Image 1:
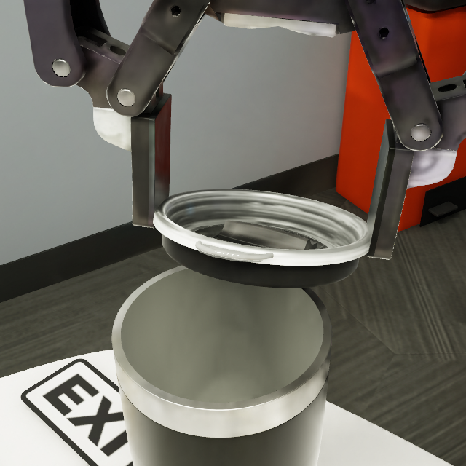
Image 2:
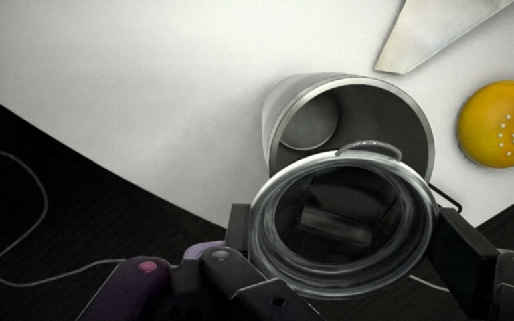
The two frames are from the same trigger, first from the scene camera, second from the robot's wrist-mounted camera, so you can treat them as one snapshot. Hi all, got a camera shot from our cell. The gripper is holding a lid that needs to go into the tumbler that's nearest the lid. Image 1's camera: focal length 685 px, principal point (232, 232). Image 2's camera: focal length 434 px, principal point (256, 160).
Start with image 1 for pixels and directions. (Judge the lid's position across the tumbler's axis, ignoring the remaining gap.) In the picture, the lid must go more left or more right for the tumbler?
More left
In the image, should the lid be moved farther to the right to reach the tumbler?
No
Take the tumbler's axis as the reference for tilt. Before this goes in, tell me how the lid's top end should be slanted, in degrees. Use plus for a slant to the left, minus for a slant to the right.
+6°
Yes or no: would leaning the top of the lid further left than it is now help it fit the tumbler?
yes
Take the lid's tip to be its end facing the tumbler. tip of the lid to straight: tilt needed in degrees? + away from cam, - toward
+18°
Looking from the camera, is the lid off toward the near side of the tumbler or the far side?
Far side
